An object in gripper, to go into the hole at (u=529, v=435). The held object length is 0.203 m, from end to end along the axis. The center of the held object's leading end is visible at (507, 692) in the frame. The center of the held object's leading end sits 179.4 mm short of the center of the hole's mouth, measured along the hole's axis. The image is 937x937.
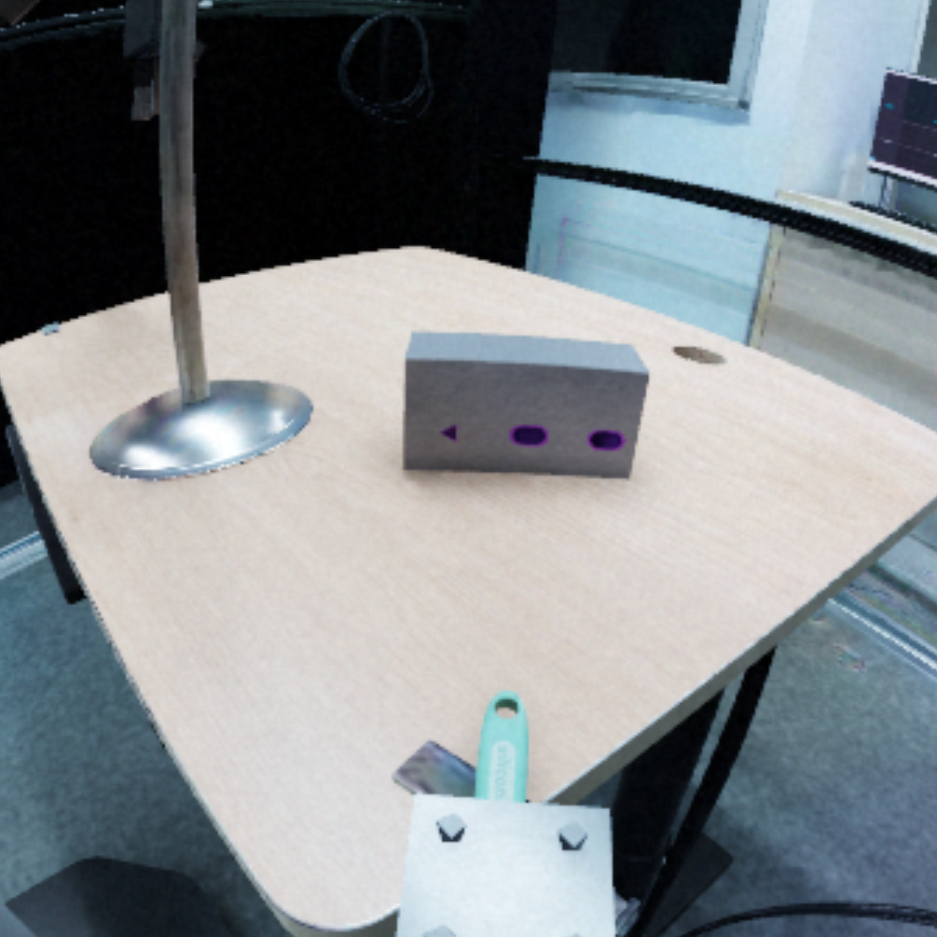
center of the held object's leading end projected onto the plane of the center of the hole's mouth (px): (491, 443)
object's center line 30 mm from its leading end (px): (501, 775)

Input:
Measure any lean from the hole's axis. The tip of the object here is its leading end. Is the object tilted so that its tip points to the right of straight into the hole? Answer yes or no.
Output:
yes

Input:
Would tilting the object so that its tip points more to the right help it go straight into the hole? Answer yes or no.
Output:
no

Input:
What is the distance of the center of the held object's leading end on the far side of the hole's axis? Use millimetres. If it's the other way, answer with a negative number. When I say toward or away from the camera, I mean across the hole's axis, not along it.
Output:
2.0

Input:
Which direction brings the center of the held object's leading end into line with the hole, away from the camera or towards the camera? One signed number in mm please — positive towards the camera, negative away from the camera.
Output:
2.0

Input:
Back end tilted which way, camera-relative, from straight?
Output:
Away from the camera.
